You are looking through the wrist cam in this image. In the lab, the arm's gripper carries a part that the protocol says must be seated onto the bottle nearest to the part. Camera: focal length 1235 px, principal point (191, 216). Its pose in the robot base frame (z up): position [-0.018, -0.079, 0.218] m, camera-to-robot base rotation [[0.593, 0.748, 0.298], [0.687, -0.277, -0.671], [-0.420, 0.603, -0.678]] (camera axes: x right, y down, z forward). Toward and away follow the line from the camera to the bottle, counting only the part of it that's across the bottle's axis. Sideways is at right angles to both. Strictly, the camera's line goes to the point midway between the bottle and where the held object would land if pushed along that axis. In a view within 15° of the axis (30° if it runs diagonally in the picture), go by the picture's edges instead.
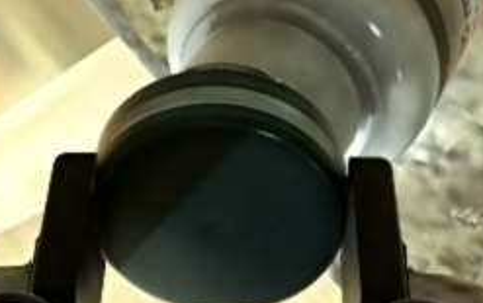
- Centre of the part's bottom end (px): (220, 170)
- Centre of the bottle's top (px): (242, 143)
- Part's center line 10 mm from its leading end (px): (216, 211)
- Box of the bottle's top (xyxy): [157, 61, 332, 218]
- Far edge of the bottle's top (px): (204, 197)
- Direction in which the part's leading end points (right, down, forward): [0.07, -0.65, 0.75]
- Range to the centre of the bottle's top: 20.8 cm
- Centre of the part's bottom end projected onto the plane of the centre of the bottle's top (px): (244, 135)

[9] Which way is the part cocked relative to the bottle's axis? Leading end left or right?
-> Left

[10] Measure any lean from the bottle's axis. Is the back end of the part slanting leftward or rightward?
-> It slants rightward.

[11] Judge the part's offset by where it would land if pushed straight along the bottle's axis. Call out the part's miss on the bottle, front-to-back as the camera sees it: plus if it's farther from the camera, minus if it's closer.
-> -2 mm

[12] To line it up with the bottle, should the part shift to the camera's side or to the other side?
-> the other side

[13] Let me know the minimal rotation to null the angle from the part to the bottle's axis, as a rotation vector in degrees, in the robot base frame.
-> [16, -13, 0]

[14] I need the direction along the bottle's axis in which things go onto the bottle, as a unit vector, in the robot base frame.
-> [0.00, 0.00, -1.00]

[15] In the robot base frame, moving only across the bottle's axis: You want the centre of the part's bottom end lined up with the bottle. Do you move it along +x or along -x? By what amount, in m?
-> +x, 0.001 m

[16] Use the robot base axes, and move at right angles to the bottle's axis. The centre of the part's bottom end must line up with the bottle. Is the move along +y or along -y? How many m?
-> -y, 0.001 m

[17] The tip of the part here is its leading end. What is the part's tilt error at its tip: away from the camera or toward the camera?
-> The tip is off by 10° away from the camera.

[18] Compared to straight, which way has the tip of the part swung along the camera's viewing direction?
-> Away from the camera
